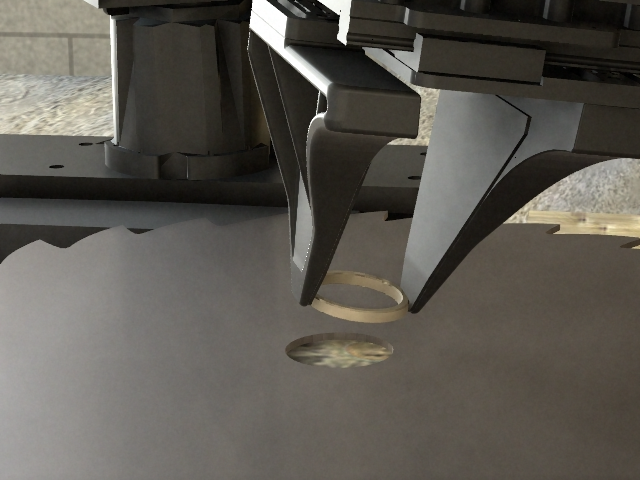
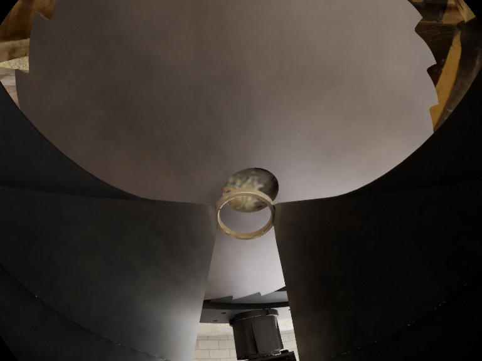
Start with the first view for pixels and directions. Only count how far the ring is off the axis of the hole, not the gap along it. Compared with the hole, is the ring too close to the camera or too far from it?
Too far
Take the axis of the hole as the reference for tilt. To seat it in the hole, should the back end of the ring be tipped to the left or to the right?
left
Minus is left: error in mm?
4.5 mm
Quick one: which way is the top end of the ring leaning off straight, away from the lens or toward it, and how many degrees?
Toward the lens, 4°
